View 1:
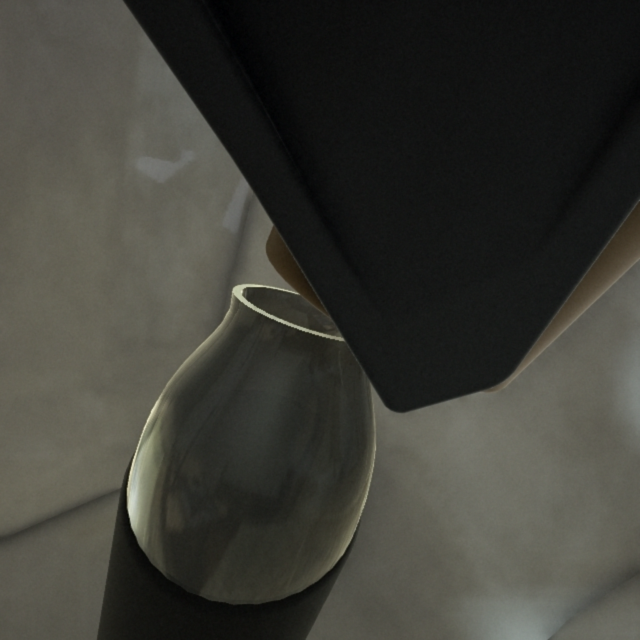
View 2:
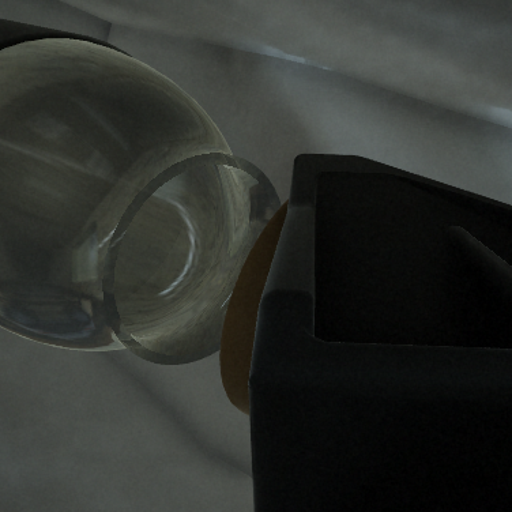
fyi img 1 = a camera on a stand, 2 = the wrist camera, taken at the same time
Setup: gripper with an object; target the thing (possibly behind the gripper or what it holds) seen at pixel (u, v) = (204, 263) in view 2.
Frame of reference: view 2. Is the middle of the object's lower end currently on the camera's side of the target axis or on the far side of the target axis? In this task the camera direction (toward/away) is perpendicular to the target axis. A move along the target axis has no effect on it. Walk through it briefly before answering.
View 2: leading end at (300, 294), target at (204, 263)
View 1: leading end at (377, 303), target at (310, 309)
Let g be the gap along the axis, d the offset away from view 2's camera, and s the offset downward in view 2
s ≈ -3.3 mm
In view 2 it looks 19.5 mm out along the axis: 0.69 g + 0.73 d + 0.02 s = 19.5
In view 1 it looks 5.7 mm out along the axis: 0.98 g - 0.17 d - 0.12 s = 5.7
Solving: g = 8.6 mm, d = 18.6 mm
Answer: Far side
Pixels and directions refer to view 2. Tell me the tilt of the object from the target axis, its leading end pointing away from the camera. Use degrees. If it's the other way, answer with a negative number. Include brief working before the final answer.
If it were straight, the object would be seen about 52° from end-on
It's seen about 64° from end-on
Its tail end leans 64 - 52 = 12° away from the camera, so its leading end points towards the camera
Answer: -12
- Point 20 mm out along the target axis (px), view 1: (334, 236)
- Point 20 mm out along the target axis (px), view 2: (279, 304)
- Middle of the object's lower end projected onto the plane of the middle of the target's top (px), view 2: (270, 279)
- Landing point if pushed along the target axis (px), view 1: (362, 340)
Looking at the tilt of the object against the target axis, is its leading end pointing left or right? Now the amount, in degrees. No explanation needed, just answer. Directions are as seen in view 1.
Left, 10°
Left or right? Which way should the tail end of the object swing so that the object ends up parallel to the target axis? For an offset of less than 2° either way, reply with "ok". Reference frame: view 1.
Left
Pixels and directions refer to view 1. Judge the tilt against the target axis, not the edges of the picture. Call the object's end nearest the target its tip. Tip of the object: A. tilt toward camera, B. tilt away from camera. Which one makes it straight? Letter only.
A
